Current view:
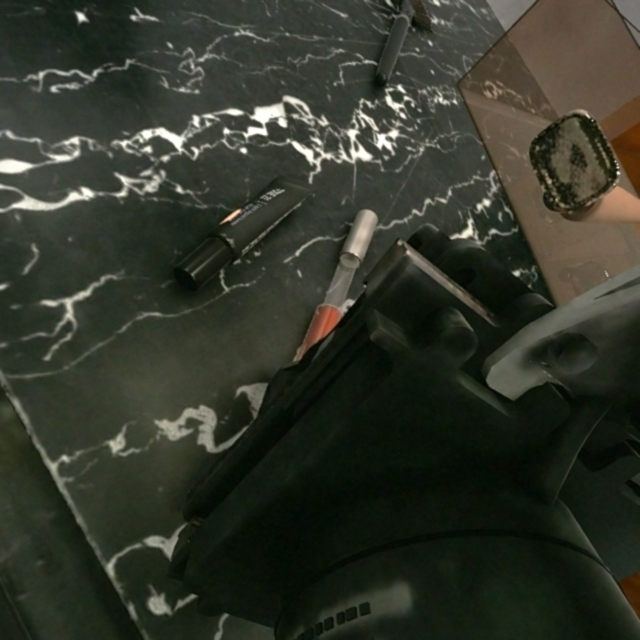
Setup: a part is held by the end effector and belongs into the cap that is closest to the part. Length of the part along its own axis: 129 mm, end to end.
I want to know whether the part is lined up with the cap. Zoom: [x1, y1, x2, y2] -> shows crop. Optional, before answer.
[300, 230, 400, 330]
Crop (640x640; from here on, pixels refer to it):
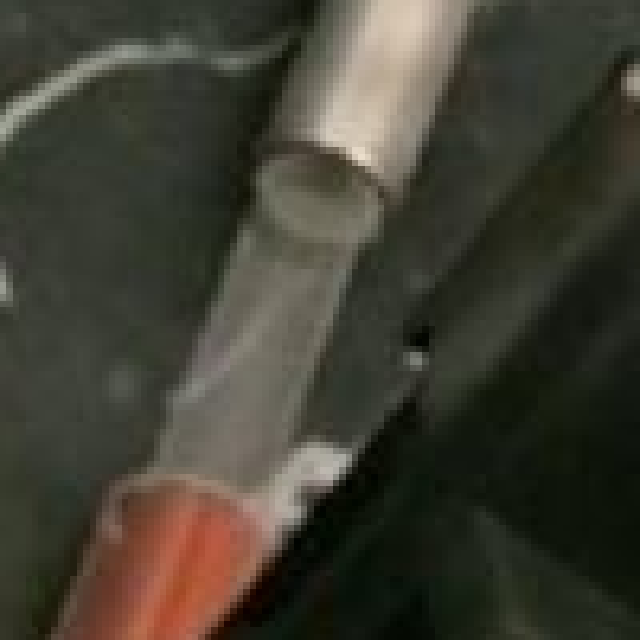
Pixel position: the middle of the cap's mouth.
(318, 197)
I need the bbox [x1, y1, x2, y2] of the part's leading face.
[248, 187, 357, 270]
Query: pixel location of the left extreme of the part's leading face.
(249, 209)
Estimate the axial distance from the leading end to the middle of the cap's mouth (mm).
2 mm
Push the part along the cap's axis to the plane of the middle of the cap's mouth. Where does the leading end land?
(309, 213)
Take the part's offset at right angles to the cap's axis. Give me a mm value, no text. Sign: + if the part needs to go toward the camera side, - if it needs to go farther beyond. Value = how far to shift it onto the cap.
2
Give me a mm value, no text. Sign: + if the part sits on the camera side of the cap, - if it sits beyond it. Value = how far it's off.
-2
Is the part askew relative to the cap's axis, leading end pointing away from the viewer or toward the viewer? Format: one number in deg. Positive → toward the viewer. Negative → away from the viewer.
-3
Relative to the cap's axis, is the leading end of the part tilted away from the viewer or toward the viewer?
Away
